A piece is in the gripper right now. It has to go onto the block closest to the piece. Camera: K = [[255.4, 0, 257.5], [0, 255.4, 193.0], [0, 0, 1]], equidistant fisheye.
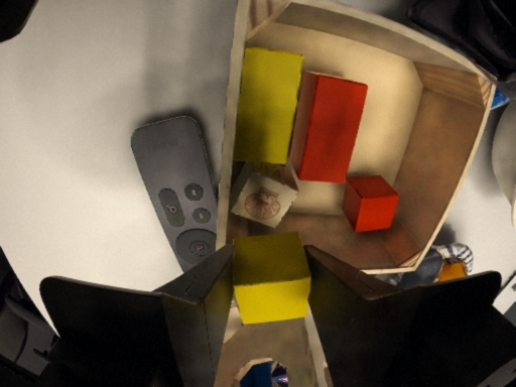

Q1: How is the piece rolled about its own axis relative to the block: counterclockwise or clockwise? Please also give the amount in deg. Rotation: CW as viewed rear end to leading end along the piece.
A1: Counterclockwise, 31°
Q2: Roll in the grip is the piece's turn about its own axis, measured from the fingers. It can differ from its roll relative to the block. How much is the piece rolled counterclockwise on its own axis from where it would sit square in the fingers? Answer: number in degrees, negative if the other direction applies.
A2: 6
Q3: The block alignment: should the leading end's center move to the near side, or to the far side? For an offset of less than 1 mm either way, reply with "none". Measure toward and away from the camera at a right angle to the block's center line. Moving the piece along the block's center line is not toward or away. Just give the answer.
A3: Near side
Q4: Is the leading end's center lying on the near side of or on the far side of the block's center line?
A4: Far side
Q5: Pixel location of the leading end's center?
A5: [267, 256]
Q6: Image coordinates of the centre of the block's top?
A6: [264, 202]
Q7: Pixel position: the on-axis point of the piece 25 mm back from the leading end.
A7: [273, 299]
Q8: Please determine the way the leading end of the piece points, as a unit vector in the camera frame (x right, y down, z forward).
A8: [-0.07, -0.52, 0.85]
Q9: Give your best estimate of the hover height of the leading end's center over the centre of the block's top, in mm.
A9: 34 mm
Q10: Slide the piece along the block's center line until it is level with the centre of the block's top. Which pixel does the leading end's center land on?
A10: [262, 215]
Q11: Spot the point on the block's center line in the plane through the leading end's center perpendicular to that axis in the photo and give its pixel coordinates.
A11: [271, 242]
